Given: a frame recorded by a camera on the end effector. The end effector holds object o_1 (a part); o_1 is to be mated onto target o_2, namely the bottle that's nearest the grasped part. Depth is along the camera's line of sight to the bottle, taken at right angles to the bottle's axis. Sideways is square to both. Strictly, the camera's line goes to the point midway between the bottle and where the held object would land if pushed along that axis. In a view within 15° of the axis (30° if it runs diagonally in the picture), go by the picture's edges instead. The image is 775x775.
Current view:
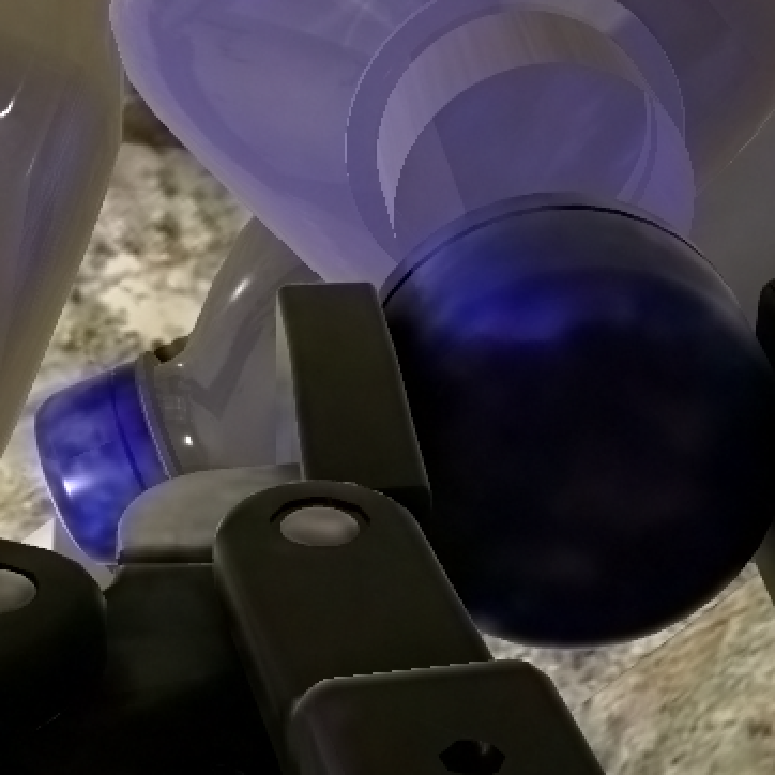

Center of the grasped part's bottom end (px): (546, 376)
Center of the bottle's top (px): (544, 209)
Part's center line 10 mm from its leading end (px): (567, 430)
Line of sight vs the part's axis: 26°
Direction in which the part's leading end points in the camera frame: [-0.02, -0.43, 0.90]
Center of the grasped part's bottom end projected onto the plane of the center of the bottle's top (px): (505, 269)
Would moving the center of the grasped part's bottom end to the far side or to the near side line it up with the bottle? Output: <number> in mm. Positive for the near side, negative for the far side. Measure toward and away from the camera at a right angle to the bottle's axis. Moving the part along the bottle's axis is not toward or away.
3.8
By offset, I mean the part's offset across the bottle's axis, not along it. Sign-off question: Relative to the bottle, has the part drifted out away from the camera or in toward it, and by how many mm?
Out away from the camera, 3.8 mm
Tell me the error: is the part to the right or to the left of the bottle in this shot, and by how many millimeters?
To the left, 5.1 millimeters
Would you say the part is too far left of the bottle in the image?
Yes
